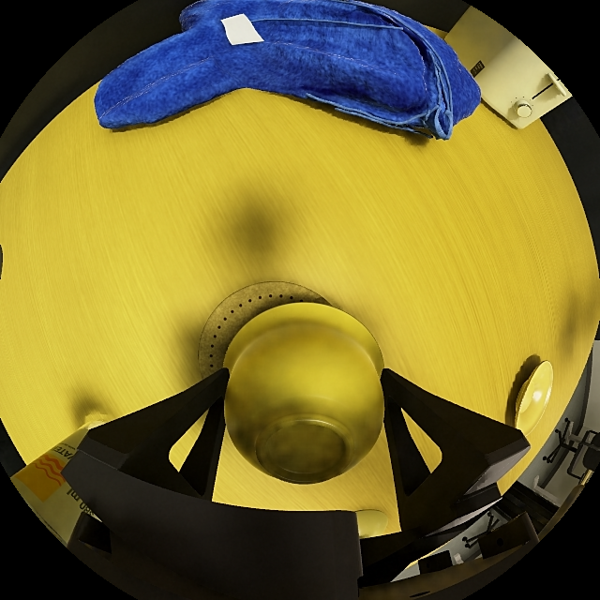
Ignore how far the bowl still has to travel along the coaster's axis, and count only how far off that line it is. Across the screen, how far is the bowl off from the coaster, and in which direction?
12.2 mm to the right

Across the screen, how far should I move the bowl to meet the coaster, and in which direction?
12.2 mm to the left

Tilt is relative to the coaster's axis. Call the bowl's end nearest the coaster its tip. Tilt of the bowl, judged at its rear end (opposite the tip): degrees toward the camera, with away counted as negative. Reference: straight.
-5°

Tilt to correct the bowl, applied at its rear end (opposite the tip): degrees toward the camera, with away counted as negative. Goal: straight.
5°

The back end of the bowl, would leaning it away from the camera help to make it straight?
No

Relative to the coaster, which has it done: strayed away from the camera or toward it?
away

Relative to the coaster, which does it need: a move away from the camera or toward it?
toward

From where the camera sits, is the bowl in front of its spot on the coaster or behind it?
behind

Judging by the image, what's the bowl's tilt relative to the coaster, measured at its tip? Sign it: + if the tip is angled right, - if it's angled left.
9°

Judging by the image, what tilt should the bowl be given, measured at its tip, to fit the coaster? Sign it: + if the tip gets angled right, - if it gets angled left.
-9°

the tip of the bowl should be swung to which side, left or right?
left
